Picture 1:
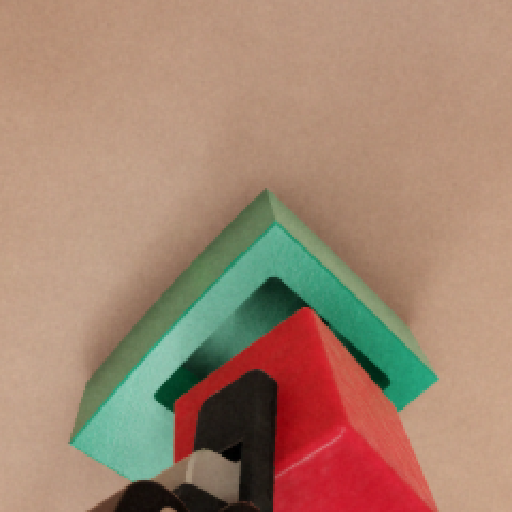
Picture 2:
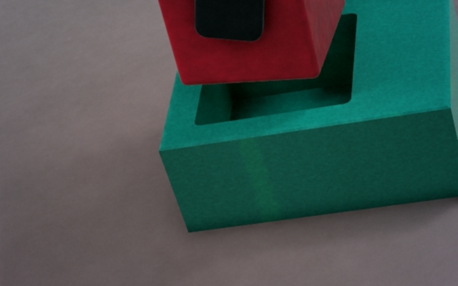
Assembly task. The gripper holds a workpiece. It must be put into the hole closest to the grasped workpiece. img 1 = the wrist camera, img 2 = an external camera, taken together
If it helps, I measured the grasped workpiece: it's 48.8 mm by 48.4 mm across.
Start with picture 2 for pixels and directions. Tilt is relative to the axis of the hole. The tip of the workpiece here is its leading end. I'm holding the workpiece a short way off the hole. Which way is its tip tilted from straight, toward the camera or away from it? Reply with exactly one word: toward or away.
toward

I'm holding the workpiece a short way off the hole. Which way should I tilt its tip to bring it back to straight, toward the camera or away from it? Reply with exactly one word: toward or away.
away

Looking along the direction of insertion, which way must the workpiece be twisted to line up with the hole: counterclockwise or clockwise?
counterclockwise

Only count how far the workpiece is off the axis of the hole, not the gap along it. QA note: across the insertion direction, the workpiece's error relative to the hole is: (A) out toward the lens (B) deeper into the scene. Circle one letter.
B

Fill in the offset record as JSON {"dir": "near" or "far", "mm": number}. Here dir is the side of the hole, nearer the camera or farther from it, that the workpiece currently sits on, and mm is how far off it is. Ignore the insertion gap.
{"dir": "far", "mm": 3}

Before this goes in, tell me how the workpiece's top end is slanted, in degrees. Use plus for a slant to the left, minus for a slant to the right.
-2.6°

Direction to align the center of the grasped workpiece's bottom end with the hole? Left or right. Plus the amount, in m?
0.002 m right

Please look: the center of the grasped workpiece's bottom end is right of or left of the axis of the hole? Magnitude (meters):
0.002 m left

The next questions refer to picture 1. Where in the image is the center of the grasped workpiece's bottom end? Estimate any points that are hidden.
x=288, y=403

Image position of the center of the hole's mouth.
x=274, y=388

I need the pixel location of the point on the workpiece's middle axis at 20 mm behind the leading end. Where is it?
x=298, y=449

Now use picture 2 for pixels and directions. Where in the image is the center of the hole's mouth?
x=277, y=67

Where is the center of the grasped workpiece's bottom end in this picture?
x=265, y=45

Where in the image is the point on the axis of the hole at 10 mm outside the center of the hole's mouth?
x=270, y=44

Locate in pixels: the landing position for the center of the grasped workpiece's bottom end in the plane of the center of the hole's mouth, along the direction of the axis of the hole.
x=271, y=64

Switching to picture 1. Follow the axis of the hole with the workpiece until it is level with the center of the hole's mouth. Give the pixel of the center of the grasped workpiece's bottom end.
x=285, y=387
